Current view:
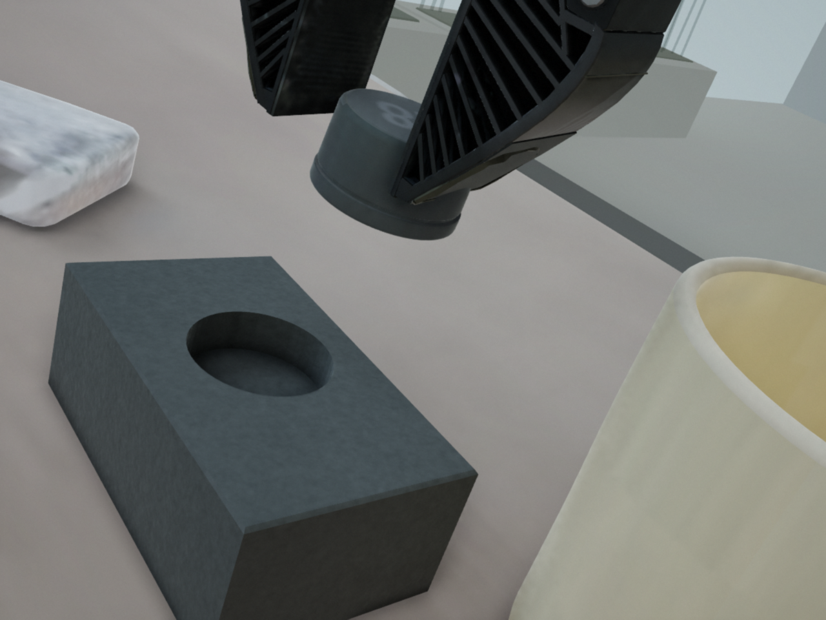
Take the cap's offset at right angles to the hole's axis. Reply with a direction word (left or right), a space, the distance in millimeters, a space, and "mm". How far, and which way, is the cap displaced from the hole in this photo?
right 15.2 mm

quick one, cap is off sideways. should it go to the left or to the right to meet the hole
to the left

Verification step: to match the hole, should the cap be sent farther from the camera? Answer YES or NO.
YES

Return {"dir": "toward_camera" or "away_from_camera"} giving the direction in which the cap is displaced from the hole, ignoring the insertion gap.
{"dir": "toward_camera"}

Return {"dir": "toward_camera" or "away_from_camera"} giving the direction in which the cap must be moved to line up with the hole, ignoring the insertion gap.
{"dir": "away_from_camera"}

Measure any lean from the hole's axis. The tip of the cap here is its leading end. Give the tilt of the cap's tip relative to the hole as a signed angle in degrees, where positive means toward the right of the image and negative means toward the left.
-4°
